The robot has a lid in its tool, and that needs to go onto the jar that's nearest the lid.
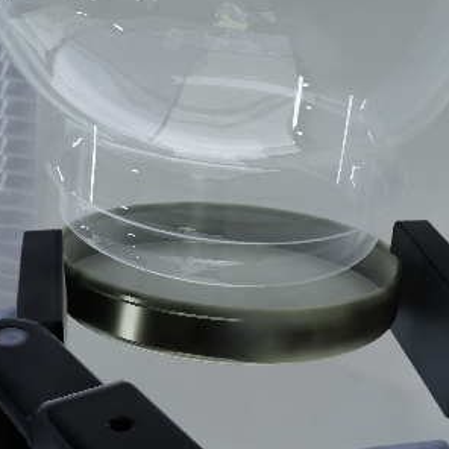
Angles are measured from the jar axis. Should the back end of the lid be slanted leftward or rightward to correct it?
It should be slanted leftward.
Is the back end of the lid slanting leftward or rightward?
It slants rightward.
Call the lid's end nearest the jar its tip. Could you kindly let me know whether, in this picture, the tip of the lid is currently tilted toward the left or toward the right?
The tip is tilted toward the left.
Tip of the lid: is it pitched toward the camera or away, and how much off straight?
Away, 10.5°
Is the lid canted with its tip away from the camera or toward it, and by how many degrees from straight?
Tip away from the camera, 10.5°
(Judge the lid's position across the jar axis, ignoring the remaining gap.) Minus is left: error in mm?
2.9 mm
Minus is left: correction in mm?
-2.9 mm
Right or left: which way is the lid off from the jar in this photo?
It's off to the right.
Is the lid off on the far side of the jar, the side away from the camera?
Yes
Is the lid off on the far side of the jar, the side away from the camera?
Yes
